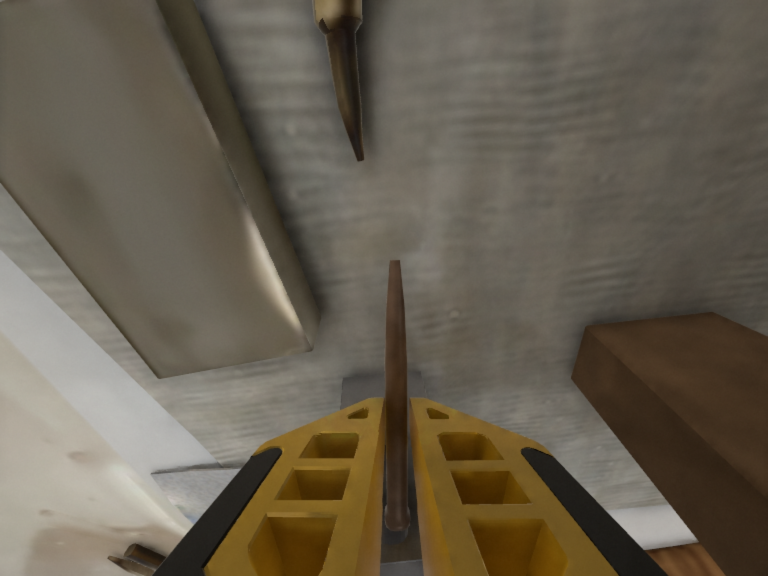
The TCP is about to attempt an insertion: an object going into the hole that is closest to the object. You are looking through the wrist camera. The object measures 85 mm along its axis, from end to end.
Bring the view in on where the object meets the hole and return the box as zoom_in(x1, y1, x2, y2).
zoom_in(300, 446, 430, 576)
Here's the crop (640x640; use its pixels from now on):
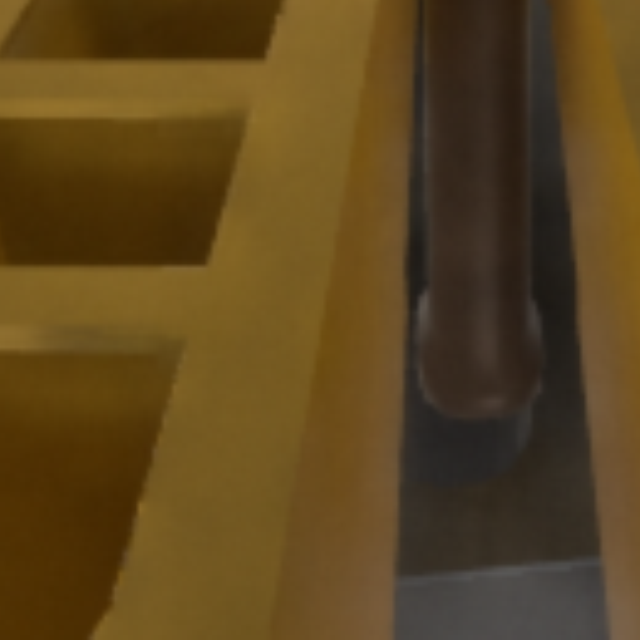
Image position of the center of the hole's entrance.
[452, 389]
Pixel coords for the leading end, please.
[479, 369]
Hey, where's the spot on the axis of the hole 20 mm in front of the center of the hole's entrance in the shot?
[442, 232]
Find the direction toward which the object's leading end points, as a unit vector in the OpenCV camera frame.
[0.02, 0.98, 0.18]
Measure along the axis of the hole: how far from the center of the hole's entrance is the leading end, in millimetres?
2 mm
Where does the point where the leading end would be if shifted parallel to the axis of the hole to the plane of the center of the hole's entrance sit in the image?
[479, 383]
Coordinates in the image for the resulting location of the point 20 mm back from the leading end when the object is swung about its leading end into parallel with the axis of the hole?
[471, 209]
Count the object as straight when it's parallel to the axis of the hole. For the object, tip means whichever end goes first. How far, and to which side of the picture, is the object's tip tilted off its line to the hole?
2° to the left
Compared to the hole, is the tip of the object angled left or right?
Left.
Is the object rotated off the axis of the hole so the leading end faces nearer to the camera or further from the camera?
nearer
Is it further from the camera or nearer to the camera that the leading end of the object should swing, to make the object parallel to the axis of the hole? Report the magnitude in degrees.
further, 19 deg
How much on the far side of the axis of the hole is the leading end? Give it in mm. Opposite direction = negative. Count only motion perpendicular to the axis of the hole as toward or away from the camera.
0
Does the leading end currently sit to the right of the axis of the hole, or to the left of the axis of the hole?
right
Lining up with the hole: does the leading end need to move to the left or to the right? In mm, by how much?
left, 2 mm
